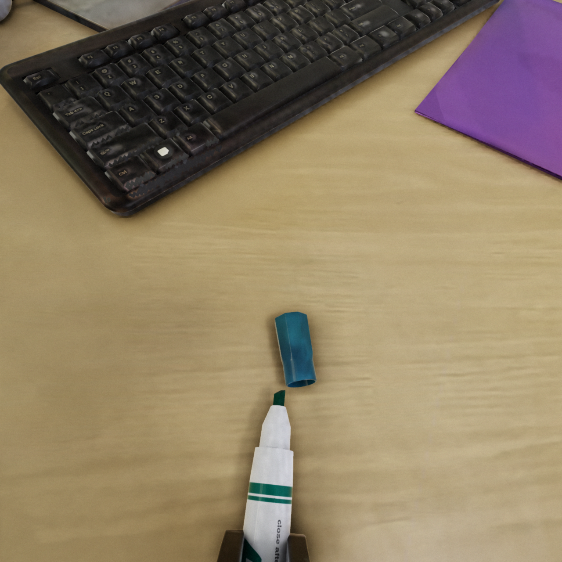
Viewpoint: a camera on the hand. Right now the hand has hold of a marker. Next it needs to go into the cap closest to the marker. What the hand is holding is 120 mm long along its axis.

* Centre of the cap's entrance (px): [301, 383]
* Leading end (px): [281, 389]
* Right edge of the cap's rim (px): [315, 381]
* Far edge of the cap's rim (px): [301, 386]
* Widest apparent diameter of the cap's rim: 28 px
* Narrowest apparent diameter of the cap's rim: 6 px
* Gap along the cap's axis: 2.6 mm
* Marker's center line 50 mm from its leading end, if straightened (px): [299, 523]
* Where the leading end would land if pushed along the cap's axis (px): [280, 383]
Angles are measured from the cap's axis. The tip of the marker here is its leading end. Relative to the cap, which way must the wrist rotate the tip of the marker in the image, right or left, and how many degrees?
Left, 13 degrees
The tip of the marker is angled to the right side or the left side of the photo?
It is angled to the right side.
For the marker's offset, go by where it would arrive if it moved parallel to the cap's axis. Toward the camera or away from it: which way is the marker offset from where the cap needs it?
Toward
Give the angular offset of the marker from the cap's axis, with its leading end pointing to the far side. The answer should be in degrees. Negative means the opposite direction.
2
